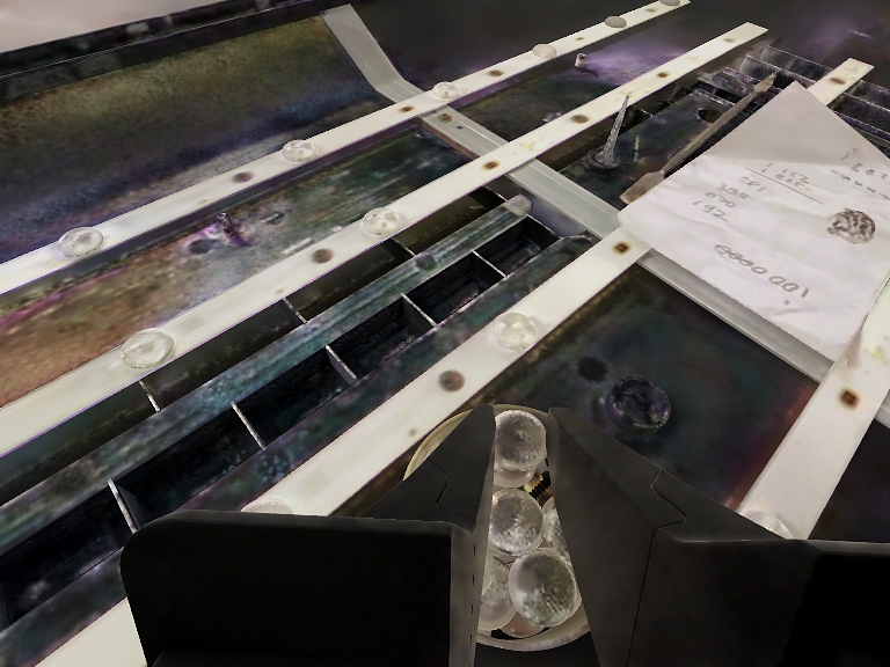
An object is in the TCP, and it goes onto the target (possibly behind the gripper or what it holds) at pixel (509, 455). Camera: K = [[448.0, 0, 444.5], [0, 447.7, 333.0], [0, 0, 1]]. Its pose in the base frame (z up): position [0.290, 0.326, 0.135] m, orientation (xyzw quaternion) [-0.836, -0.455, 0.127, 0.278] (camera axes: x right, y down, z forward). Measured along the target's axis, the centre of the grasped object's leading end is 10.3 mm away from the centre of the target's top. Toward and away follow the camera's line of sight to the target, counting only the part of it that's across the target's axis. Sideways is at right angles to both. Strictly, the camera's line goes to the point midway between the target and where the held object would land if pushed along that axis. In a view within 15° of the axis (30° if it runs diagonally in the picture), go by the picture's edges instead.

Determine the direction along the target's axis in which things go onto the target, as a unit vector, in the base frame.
[0.00, 0.00, -1.00]
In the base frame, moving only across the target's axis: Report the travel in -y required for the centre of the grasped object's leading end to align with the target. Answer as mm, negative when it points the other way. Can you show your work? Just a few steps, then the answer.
Move right ≈ 0.0 mm, along [0.87, 0.49, 0.00]
Move away from the camera ≈ -0.1 mm, along [-0.49, 0.87, 0.00]
y: 0.0 × 0.49 + -0.1 × 0.87 = -0.1 mm
Answer: 0.1
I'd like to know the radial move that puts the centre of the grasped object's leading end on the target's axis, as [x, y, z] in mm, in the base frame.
[0.0, -0.1, 0.0]
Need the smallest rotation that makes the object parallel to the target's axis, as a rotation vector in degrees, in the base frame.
[-5, -3, 0]
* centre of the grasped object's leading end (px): (516, 440)
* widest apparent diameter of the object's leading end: 64 px
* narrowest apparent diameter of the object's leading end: 59 px
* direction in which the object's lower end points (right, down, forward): [0.01, 0.50, 0.86]
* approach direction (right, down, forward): [-0.04, 0.58, 0.81]
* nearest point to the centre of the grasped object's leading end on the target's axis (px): (516, 440)
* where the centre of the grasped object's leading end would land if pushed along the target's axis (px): (510, 455)
